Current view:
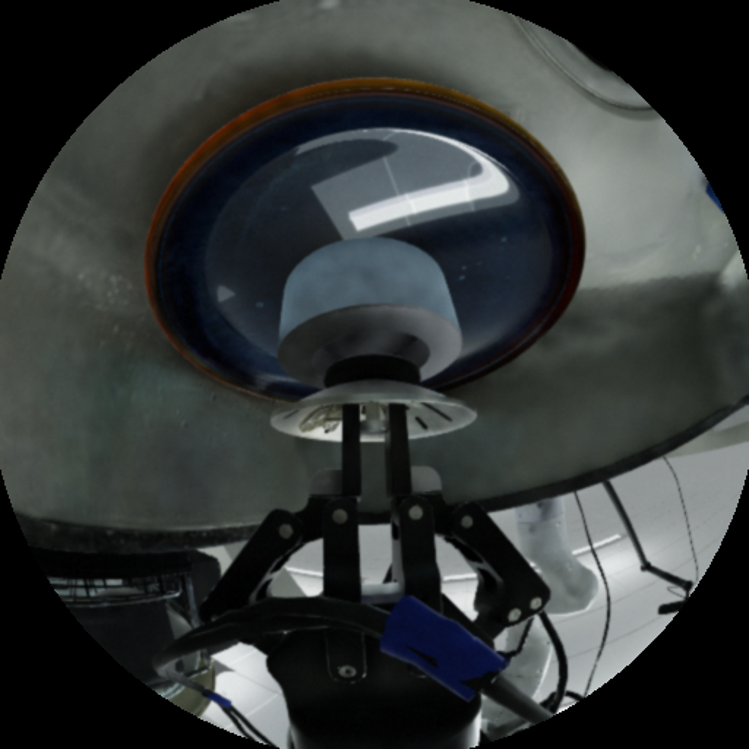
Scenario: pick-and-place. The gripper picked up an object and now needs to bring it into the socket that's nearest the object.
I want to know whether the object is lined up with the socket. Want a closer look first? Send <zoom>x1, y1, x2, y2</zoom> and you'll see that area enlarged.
<zoom>290, 280, 480, 470</zoom>
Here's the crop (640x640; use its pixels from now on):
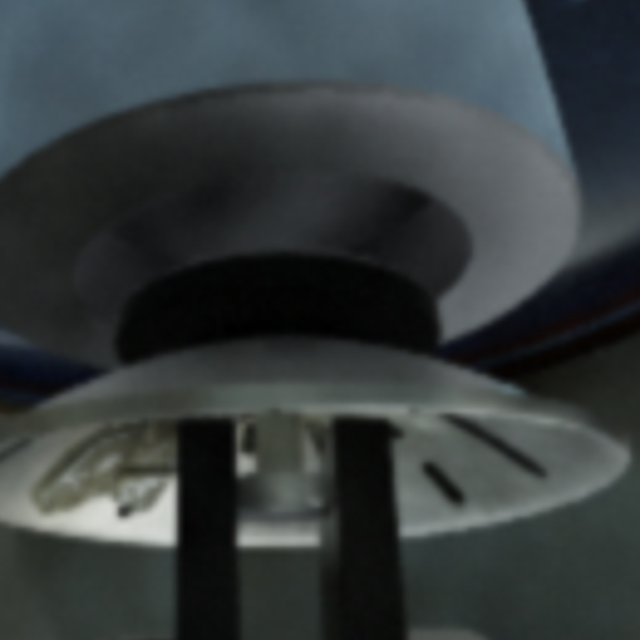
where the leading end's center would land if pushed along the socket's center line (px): (274, 287)
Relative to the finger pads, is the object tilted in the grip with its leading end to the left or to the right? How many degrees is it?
1° left
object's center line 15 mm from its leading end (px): (279, 414)
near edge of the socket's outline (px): (265, 172)
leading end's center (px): (276, 303)
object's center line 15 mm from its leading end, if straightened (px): (286, 413)
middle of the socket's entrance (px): (274, 278)
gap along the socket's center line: 2 mm
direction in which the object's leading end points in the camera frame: [-0.03, -0.93, 0.37]
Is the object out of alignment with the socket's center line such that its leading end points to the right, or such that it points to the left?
right
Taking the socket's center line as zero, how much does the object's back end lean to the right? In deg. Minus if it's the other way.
-3
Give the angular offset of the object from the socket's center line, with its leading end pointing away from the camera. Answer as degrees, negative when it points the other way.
-1
